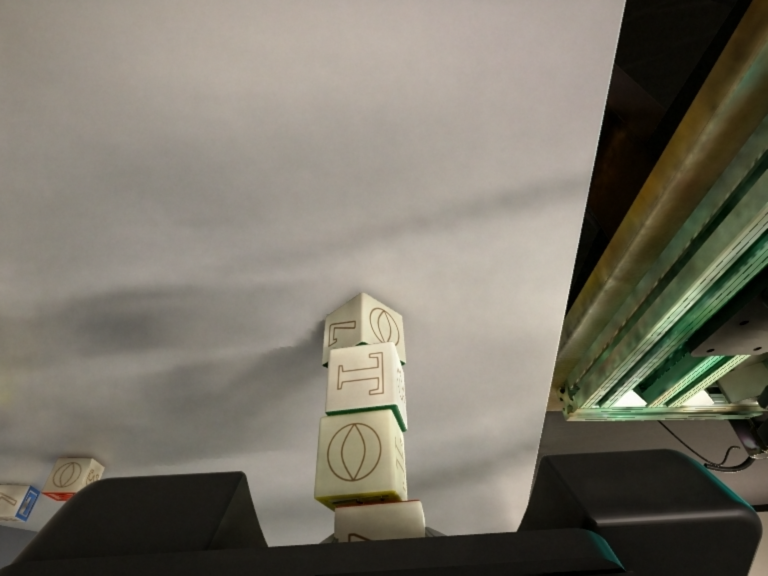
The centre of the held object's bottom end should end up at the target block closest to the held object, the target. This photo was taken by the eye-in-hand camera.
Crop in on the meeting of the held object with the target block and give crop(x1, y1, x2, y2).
crop(290, 336, 530, 576)
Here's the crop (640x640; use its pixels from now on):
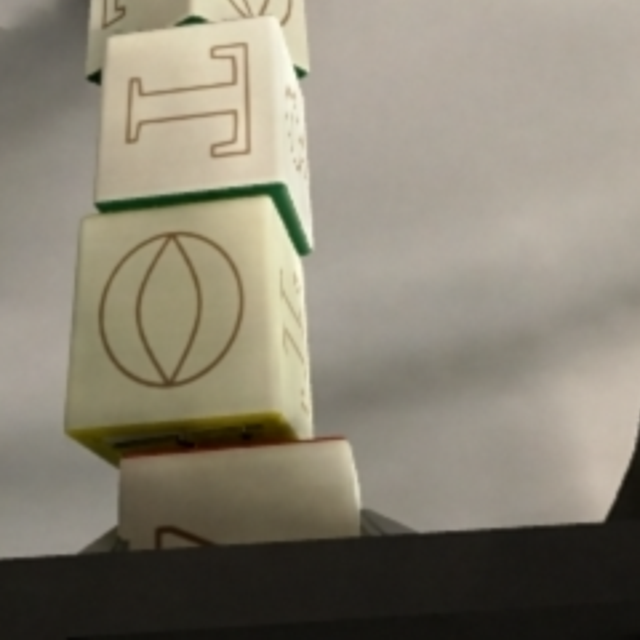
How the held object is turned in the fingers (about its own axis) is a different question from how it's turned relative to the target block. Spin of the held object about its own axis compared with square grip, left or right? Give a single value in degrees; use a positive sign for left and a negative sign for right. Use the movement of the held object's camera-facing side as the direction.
8
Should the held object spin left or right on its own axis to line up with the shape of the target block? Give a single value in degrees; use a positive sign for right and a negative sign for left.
-5
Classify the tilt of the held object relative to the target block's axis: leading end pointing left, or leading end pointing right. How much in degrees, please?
Left, 1 degree
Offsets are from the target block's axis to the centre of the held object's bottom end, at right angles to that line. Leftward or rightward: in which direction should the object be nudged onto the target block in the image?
Leftward
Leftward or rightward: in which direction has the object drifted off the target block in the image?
Rightward
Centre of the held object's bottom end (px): (246, 466)
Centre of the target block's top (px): (196, 450)
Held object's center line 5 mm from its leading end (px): (248, 507)
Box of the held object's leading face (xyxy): [117, 432, 358, 494]
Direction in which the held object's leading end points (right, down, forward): [-0.06, -0.76, 0.65]
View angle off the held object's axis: 80 degrees
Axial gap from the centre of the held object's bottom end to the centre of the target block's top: 2.2 mm
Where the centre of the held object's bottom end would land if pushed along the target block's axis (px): (246, 448)
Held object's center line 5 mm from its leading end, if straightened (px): (247, 507)
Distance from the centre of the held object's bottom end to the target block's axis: 7.1 mm
